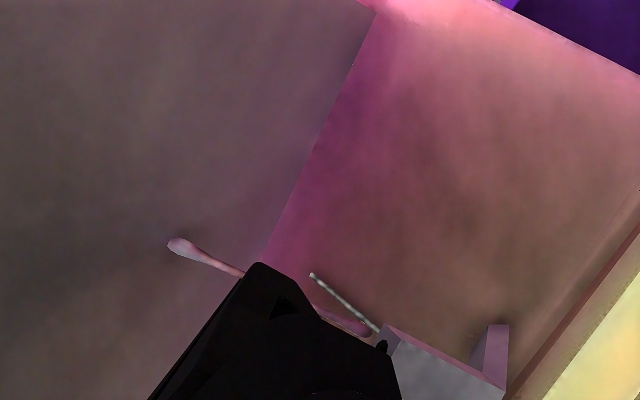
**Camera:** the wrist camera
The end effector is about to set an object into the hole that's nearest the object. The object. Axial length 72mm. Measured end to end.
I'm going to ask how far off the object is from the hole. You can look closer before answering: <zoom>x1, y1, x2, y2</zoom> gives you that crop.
<zoom>280, 270, 400, 390</zoom>
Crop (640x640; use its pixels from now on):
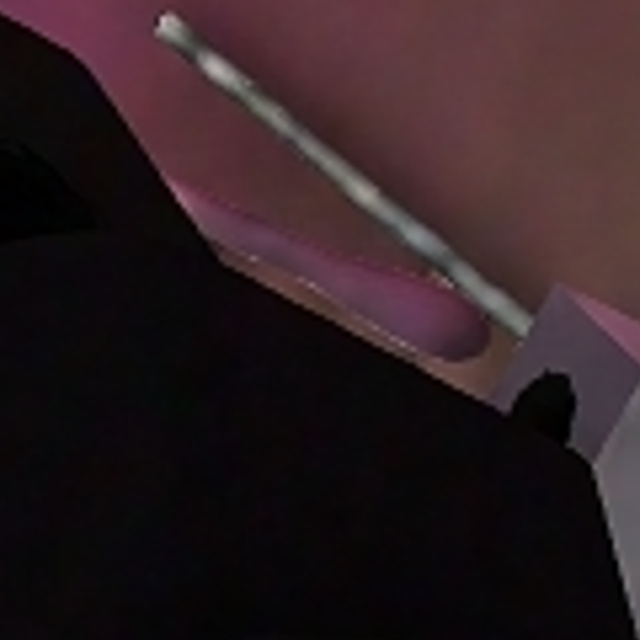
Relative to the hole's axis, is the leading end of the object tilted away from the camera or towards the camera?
Away
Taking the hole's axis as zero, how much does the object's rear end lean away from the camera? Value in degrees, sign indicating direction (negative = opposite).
-10.9
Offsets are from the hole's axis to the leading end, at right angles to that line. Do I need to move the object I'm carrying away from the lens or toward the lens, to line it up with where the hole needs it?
I need to move it toward the lens.
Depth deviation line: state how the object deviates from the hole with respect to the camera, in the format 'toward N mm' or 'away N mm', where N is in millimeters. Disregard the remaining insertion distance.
away 9.0 mm
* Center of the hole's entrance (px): (533, 434)
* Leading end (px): (484, 343)
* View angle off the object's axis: 51.2°
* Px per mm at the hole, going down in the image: 18.1
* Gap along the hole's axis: 0.4 mm
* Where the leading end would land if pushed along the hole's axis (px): (490, 346)
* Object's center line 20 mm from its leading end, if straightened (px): (203, 202)
